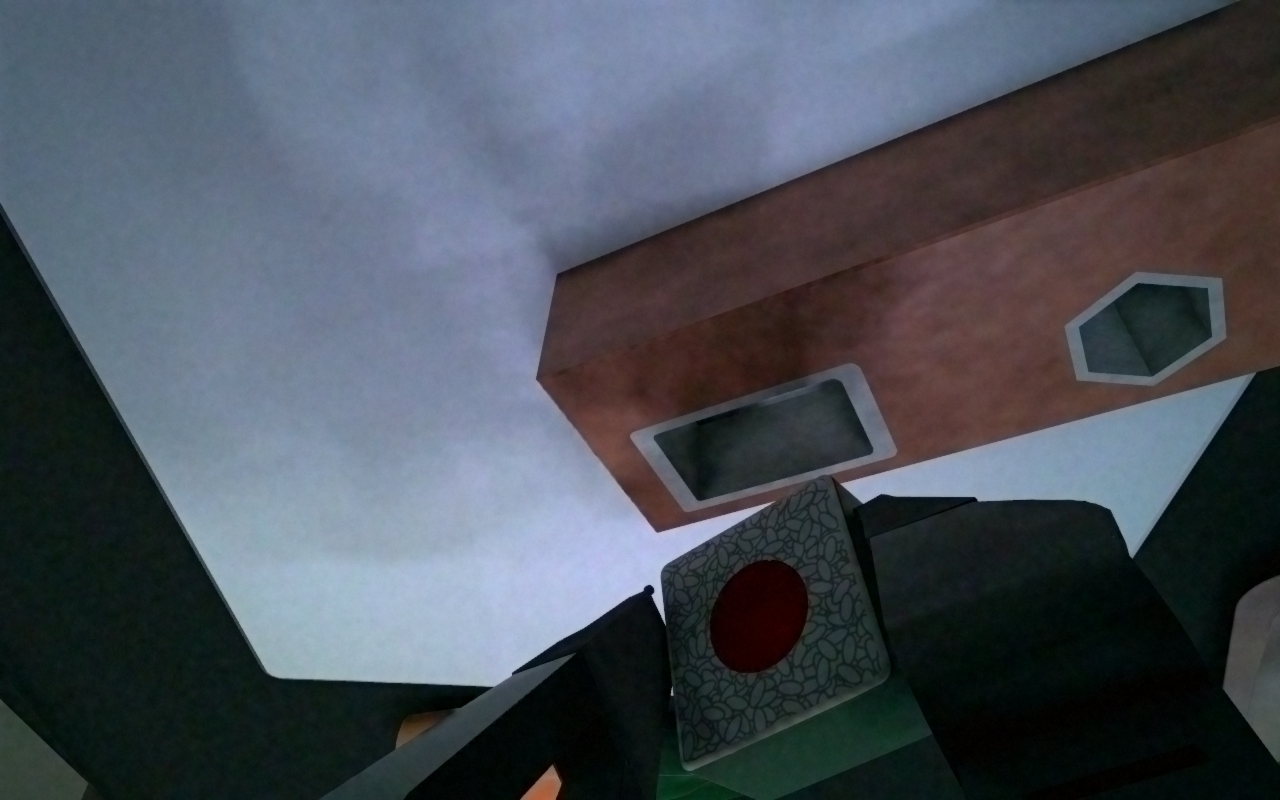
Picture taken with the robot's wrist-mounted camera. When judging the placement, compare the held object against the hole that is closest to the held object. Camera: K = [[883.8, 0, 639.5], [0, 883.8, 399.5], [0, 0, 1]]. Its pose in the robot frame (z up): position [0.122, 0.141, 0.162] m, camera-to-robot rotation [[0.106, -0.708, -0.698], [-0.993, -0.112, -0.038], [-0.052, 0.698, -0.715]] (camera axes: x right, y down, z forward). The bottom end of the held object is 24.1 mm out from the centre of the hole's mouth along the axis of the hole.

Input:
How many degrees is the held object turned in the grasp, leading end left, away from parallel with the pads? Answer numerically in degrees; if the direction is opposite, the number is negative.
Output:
1
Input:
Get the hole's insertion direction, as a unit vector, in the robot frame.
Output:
[0.00, 0.00, -1.00]
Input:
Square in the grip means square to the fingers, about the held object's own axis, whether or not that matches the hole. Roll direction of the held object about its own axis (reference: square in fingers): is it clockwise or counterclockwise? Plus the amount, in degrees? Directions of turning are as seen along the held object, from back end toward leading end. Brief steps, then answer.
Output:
Across its leading end, its midline runs from x=690, y=586 to x=857, y=494
Square in the fingers, that would run from x=680, y=578 to x=866, y=504
So it's rolled about 11° counterclockwise
Final answer: 11° counterclockwise
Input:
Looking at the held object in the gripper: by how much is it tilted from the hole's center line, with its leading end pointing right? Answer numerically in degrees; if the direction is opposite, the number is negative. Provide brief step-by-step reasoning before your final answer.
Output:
Leading end at x=770, y=542
30 mm back along its center line: x=812, y=700
If it were straight, that would be at x=780, y=700
The difference has a component of 32.1 px right
At about 6.53 px/mm, that's 32.1 / 6.53 = 4.9 mm
Its back end leans asin(4.9 / 30) = 9° that way, so its leading end points left
Final answer: -9
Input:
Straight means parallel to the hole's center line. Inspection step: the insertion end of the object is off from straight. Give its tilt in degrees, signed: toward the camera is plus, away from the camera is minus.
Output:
2°
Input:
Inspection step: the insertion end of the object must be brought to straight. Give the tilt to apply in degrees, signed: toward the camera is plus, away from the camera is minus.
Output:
-2°
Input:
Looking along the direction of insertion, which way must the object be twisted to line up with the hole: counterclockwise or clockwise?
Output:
clockwise
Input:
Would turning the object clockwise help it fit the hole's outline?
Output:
Yes.
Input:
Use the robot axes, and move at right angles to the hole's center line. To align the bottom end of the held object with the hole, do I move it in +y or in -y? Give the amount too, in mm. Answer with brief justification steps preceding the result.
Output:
Move right ≈ -0.1 mm, along [0.25, -0.97, 0.00]
Move away from the camera ≈ 0.0 mm, along [-0.97, -0.25, 0.00]
y: -0.1 × -0.97 + 0.0 × -0.25 = 0.1 mm
Final answer: 0.1 mm +y
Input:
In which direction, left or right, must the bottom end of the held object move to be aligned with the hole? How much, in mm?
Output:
0.1 mm left
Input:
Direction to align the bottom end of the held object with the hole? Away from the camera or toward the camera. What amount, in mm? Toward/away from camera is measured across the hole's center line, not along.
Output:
0.0 mm
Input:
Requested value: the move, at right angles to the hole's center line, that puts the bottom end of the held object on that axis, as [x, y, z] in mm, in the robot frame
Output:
[-0.1, 0.1, 0.0]
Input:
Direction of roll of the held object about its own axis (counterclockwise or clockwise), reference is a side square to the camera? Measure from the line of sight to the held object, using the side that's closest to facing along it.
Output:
counterclockwise
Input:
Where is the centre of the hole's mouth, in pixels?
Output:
x=763, y=444
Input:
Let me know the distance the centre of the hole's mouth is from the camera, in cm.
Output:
17.7 cm
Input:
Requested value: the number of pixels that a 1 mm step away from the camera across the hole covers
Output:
3.4
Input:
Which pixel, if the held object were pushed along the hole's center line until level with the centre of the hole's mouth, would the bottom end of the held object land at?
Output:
x=763, y=444
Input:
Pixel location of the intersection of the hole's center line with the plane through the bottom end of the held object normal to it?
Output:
x=769, y=542
